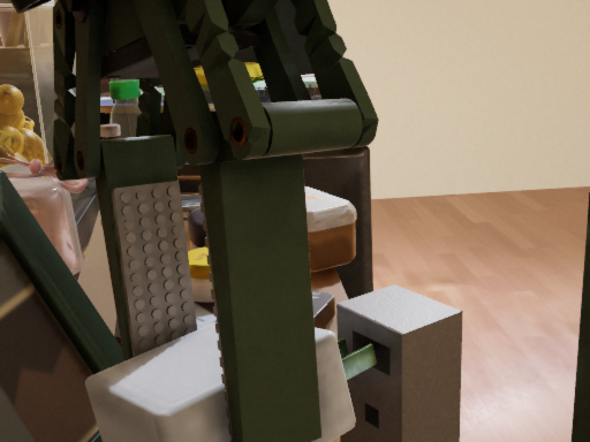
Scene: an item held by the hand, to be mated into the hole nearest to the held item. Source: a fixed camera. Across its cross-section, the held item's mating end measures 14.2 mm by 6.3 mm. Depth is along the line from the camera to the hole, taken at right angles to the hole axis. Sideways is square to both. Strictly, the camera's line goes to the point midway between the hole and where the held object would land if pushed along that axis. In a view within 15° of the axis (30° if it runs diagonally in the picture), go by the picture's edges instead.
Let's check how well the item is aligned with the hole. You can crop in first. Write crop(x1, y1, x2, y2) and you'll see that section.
crop(290, 290, 410, 410)
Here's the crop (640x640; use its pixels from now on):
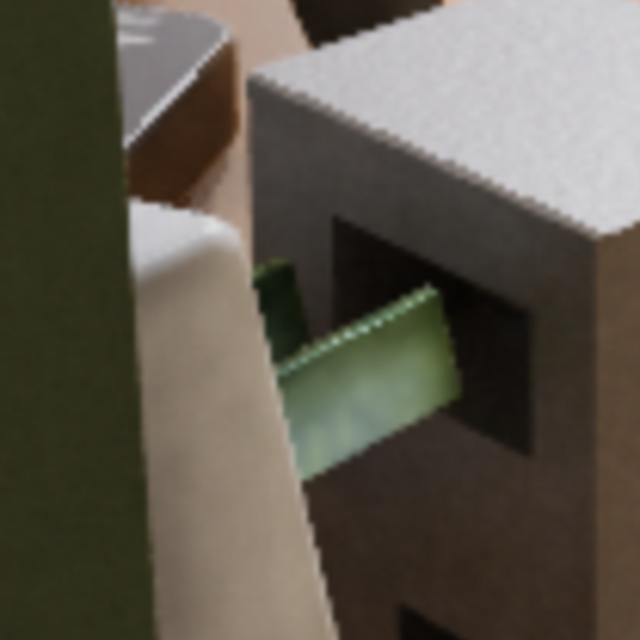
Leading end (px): [369, 323]
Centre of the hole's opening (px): [429, 334]
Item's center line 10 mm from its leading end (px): [236, 393]
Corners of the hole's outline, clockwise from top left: [331, 213], [531, 312], [532, 461], [334, 355]
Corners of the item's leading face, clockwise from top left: [278, 255], [441, 289], [465, 395], [302, 356]
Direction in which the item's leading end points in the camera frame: [0.78, -0.28, 0.55]
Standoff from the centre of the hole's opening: 4.3 mm
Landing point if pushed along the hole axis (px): [426, 301]
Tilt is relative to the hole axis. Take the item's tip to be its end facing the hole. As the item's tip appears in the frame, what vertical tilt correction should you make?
Tip tilted down
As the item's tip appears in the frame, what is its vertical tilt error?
Tip tilted up
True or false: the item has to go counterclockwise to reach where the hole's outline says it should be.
False.
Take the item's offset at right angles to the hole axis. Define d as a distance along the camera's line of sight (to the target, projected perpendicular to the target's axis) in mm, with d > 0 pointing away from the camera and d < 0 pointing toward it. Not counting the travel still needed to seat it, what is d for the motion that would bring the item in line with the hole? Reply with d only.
0.9
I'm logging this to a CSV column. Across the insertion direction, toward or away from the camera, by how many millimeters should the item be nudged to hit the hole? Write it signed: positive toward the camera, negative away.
-0.9
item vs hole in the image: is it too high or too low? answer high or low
high
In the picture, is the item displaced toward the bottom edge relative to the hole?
No
